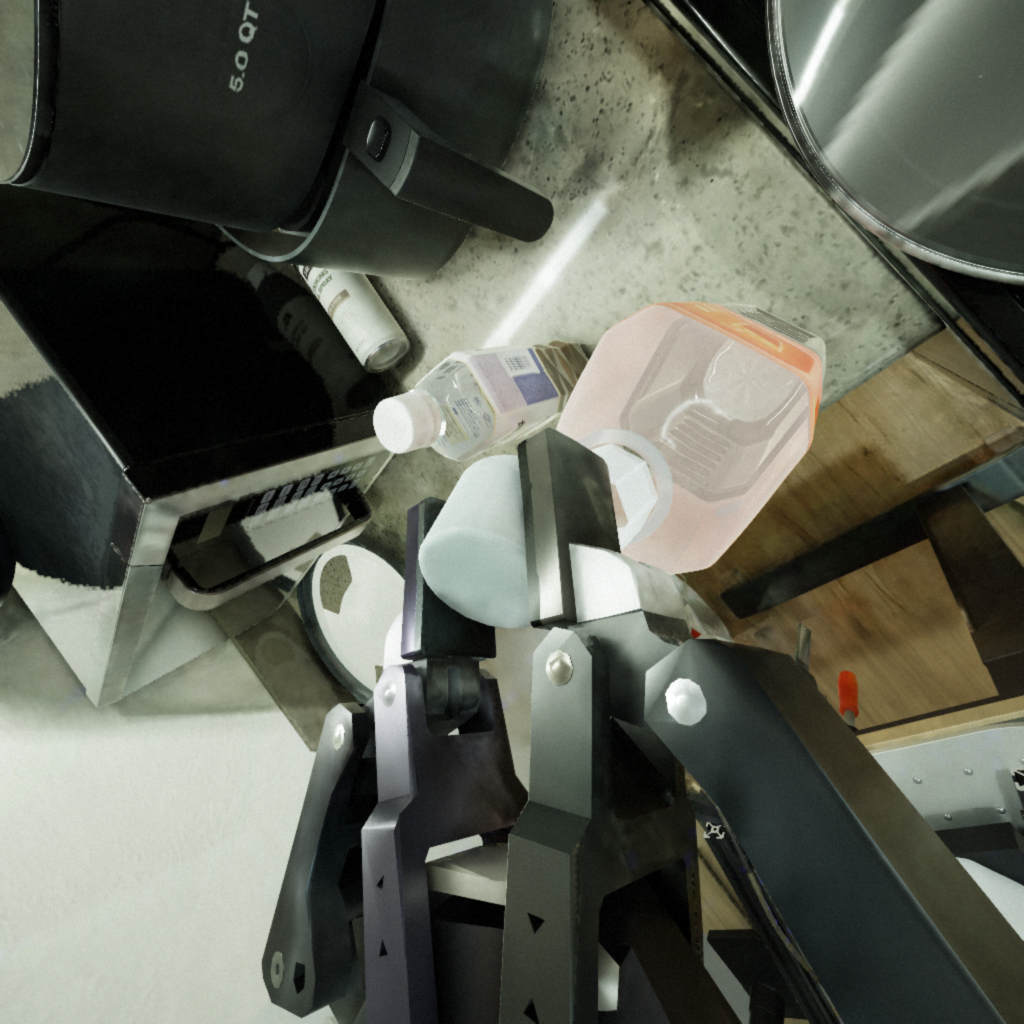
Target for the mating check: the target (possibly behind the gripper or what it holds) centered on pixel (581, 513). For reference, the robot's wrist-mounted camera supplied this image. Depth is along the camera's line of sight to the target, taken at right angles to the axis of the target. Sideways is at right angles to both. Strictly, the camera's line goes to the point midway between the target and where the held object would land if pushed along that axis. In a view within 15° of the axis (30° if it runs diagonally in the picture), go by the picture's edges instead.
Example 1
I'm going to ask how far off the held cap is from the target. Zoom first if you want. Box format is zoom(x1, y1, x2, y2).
zoom(440, 380, 720, 660)
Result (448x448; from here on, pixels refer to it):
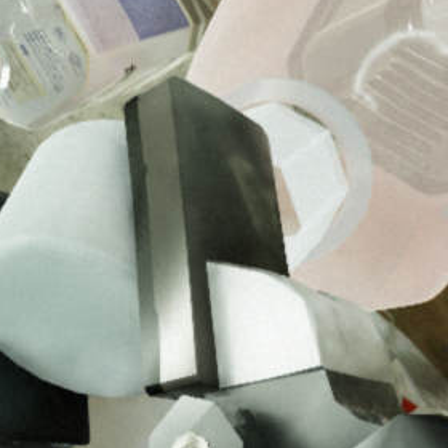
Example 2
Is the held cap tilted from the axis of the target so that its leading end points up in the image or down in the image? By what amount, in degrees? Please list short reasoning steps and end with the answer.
Leading end at [127, 208]
20 mm back along its center line: [82, 309]
If it were straight, that would be at [46, 260]
The difference has a component of 60.1 px down in the image
At about 7.84 px/mm, that's 60.1 / 7.84 = 7.7 mm
Its tail end leans asin(7.7 / 20) = 23° that way, so its leading end points up in the image
So: Up, 23 degrees
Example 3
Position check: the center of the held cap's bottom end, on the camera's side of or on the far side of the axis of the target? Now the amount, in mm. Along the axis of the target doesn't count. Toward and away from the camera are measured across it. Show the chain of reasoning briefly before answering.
Leading end at [127, 208], target at [226, 212]
Gap along the axis ≈ 11.6 mm
Pushed straight on, it lands at [164, 184]
Its miss has a component of 32.7 px away from the camera
Scale that way ≈ 5.42 px/mm
Offset = 32.7 / 5.42 = 6.0 mm
So: Far side, 6.0 mm
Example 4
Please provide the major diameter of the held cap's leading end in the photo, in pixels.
214 px
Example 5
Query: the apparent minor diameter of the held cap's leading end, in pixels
153 px
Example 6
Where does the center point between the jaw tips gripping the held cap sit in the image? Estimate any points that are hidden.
[96, 158]
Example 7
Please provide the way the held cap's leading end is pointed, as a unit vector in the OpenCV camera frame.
[0.30, -0.65, 0.70]
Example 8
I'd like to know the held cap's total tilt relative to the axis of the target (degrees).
23 degrees
